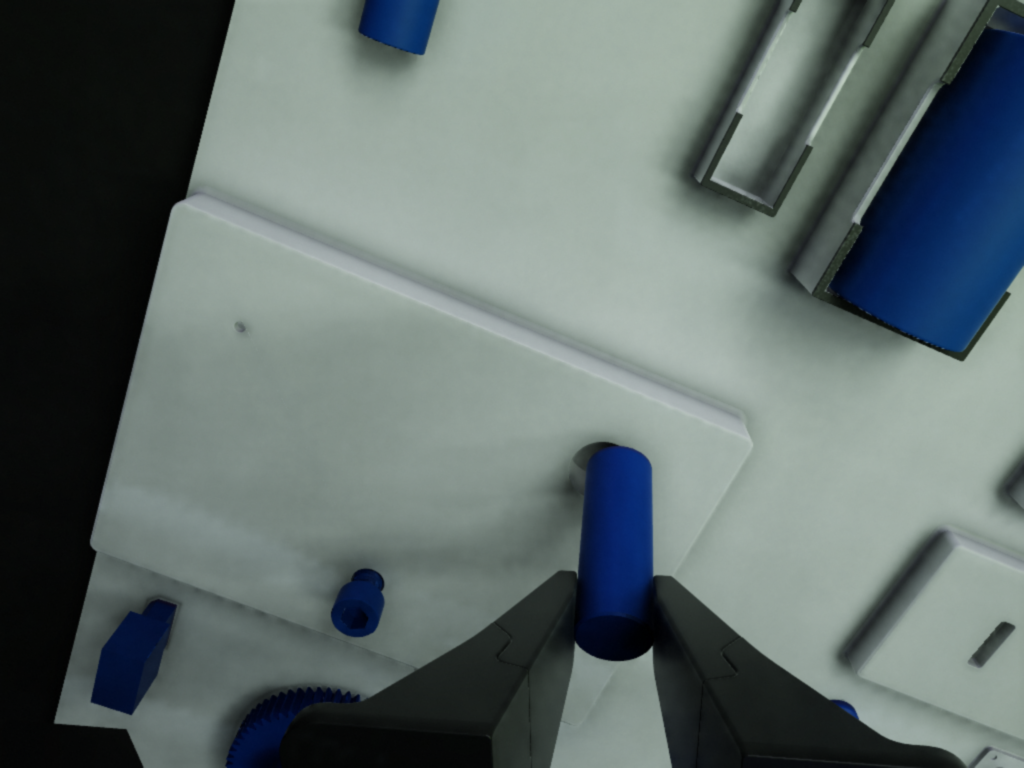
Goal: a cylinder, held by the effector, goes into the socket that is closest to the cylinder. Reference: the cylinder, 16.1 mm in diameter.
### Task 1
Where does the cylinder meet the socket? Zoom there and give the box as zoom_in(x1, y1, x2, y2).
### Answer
zoom_in(450, 340, 820, 710)
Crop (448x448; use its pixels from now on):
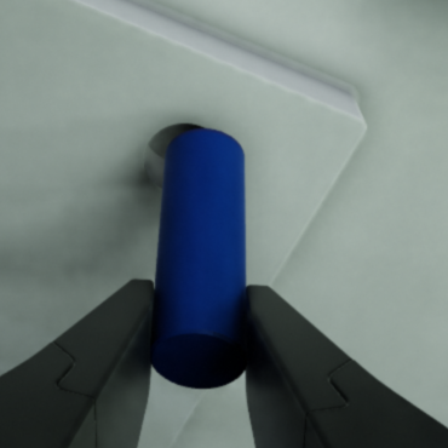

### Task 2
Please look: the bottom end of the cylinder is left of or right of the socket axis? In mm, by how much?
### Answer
right, 4.3 mm

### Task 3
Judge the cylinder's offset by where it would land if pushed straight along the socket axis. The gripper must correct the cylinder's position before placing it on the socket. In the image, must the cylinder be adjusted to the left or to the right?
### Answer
To the left

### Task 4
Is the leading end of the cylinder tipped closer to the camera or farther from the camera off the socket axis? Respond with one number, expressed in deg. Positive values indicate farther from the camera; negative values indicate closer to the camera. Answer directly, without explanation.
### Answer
-14

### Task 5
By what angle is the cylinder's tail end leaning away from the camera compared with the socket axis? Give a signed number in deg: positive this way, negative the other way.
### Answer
14

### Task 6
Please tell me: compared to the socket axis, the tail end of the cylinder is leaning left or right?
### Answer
left

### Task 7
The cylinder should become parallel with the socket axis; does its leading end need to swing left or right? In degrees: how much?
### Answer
left, 6°

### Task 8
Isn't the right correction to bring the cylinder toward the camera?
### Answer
No

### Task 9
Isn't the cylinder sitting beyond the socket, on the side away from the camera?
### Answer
No

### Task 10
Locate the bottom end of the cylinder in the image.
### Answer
x=204, y=156

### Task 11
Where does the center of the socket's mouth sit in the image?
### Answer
x=184, y=159

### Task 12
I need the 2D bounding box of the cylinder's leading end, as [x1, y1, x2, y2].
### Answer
[165, 126, 244, 184]

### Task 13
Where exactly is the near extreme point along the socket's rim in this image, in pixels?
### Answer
x=180, y=124

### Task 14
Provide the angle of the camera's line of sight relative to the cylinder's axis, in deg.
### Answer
43°

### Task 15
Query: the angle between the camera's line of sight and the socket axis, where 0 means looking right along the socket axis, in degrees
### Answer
29°

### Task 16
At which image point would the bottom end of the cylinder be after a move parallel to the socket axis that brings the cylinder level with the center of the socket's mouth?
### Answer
x=203, y=145
